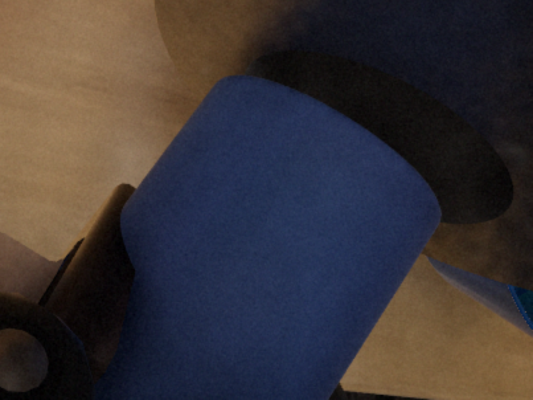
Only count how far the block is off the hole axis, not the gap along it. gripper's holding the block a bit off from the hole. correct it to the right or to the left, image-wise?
to the right
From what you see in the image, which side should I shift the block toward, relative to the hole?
The right
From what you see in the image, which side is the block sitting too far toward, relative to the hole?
The left
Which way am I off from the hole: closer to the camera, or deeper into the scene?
Deeper into the scene.
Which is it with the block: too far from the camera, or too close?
Too far from the camera, 1.9 mm.
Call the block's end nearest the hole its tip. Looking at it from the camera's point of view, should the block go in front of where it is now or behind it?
front
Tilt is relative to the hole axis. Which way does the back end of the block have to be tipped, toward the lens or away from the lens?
Toward the lens
